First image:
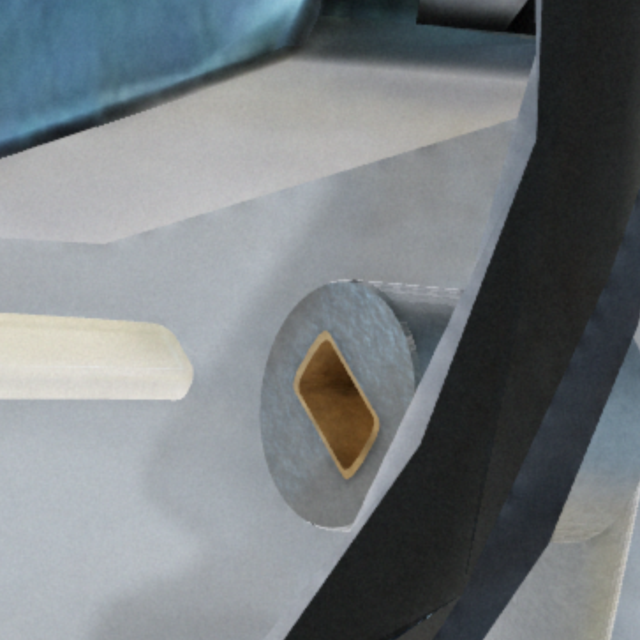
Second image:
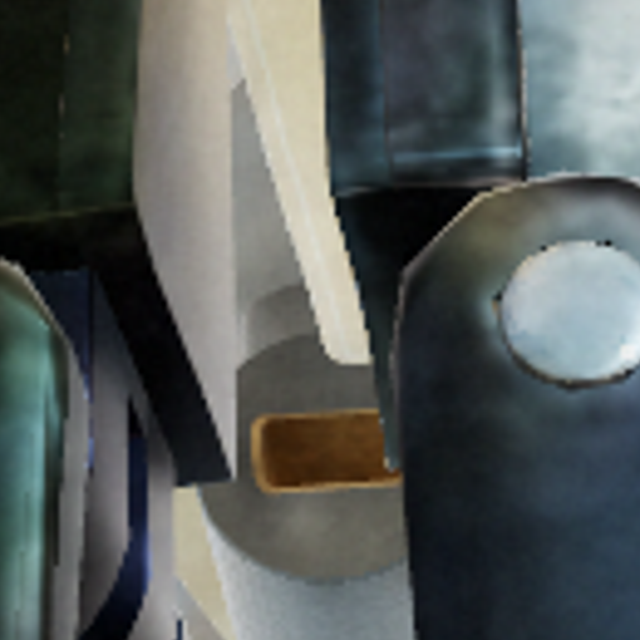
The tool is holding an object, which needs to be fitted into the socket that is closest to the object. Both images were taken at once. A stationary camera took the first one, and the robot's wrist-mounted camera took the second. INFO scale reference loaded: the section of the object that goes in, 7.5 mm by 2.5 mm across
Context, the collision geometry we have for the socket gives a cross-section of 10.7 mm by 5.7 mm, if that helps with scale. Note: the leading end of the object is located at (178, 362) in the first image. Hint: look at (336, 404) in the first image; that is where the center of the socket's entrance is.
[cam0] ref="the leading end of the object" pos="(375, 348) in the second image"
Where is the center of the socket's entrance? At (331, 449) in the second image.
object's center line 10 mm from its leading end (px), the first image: (83, 356)
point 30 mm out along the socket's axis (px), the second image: (300, 238)
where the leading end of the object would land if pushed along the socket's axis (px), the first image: (314, 372)
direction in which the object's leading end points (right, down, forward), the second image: [0.05, 0.57, 0.82]
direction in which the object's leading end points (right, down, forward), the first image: [0.76, 0.03, 0.65]
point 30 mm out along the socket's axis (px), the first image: (45, 383)
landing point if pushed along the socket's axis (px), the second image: (385, 442)
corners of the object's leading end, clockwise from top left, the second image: (325, 337), (424, 329), (426, 359), (326, 368)
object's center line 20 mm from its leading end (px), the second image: (348, 195)
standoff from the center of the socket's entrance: 14.4 mm
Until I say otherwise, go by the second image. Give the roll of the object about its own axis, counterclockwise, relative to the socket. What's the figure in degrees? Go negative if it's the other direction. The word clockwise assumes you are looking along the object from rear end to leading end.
0
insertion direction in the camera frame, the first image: [0.78, 0.05, 0.62]
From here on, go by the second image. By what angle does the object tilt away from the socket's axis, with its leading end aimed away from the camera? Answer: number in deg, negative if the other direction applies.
0
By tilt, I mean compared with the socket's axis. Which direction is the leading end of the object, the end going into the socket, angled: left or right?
right
